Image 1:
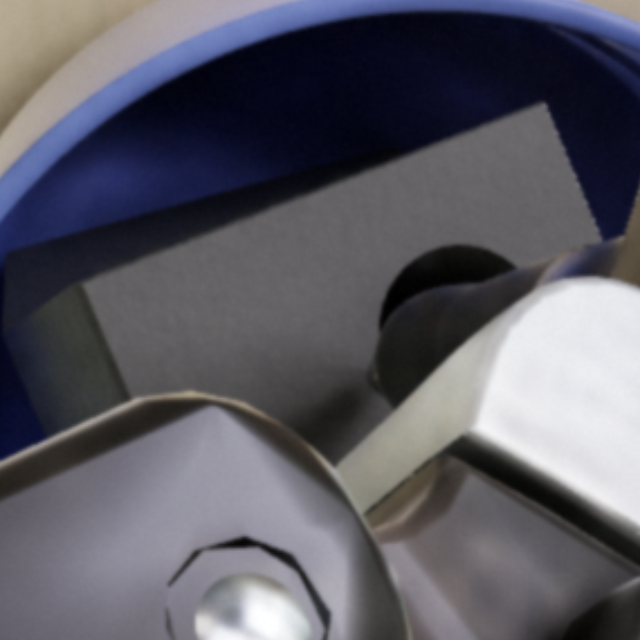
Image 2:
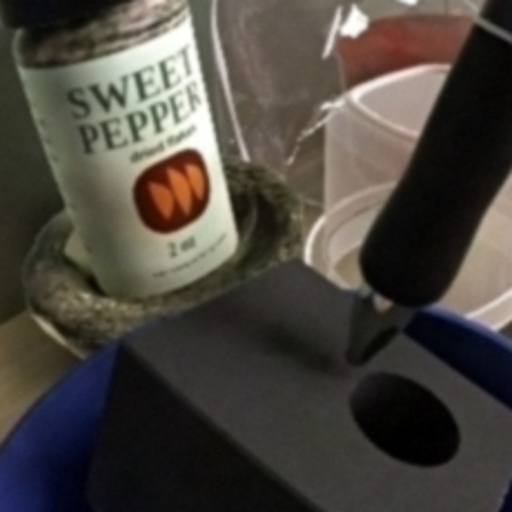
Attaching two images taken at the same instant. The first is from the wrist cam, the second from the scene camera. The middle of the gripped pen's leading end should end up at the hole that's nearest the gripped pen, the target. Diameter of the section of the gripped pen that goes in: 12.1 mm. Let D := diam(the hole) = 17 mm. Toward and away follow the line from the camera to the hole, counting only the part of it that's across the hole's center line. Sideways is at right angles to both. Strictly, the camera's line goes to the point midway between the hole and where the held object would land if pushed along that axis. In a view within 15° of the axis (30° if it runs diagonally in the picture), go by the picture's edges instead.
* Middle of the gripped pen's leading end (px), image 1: (380, 375)
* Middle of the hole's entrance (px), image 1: (465, 335)
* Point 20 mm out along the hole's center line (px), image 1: (554, 306)
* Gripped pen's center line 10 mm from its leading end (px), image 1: (419, 367)
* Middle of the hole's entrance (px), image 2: (406, 417)
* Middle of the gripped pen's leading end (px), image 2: (354, 360)
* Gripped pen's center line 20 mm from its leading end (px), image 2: (418, 242)
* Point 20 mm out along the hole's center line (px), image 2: (482, 308)
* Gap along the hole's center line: 2.6 mm
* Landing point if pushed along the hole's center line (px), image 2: (346, 373)
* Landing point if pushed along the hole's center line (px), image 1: (371, 378)
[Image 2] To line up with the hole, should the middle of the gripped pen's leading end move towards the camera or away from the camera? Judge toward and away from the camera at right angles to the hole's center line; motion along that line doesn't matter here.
Towards
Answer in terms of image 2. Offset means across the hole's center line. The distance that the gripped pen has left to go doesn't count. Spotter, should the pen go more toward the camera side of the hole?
Yes
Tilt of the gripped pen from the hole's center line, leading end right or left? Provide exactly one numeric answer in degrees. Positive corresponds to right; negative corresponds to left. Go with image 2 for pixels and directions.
+1
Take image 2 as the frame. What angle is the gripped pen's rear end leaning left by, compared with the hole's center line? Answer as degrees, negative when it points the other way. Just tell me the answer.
+1
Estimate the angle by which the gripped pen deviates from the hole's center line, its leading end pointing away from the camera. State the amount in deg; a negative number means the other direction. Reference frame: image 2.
+1
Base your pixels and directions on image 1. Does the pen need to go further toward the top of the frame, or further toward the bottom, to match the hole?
Further toward the top
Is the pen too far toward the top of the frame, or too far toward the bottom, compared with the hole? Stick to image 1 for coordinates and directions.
Too far toward the bottom
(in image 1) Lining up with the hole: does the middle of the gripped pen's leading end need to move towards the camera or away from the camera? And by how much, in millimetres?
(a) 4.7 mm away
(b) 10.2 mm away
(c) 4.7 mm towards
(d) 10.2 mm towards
b
